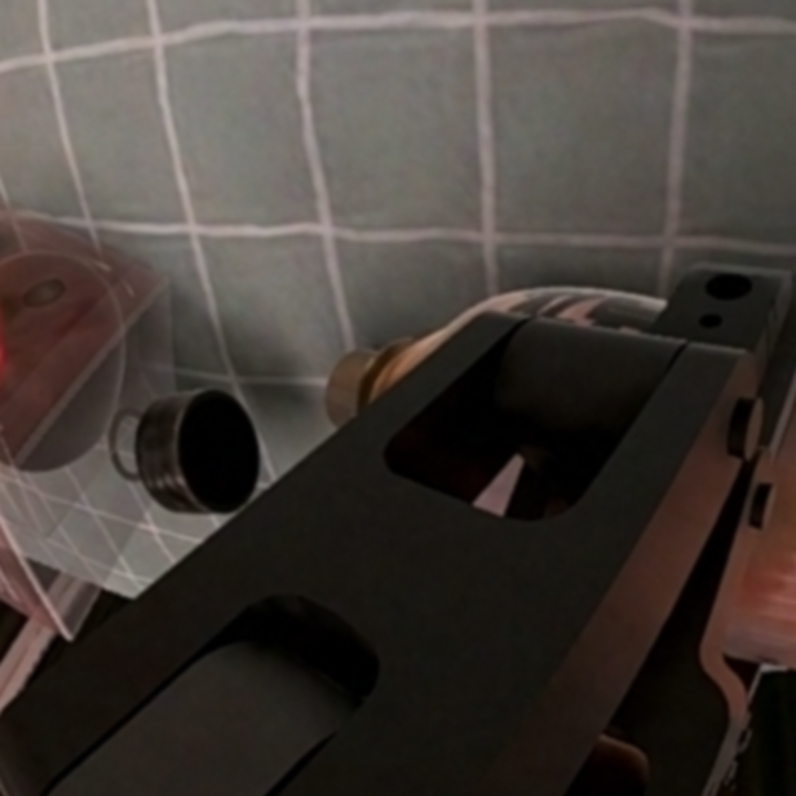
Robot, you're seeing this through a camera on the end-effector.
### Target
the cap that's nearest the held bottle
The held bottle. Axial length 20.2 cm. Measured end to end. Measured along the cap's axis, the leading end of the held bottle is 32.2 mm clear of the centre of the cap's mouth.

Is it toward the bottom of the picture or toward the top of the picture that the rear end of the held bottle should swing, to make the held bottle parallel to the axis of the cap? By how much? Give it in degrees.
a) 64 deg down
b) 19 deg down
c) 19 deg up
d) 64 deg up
c
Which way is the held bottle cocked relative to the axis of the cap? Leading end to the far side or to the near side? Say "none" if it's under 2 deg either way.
Far side
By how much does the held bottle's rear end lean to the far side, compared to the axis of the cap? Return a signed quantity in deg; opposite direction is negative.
-15
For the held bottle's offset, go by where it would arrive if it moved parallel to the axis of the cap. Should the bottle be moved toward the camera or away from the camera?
toward the camera
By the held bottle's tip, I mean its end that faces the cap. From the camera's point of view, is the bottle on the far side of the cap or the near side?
The far side
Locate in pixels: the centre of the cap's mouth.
(221, 451)
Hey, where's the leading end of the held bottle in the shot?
(357, 391)
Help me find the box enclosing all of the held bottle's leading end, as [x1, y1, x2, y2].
[324, 348, 387, 434]
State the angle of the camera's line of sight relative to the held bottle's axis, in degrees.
46
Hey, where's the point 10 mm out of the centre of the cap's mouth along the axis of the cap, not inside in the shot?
(250, 449)
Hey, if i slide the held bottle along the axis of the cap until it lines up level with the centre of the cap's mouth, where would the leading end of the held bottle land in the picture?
(259, 405)
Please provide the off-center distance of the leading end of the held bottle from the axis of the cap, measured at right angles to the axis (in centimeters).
2.1
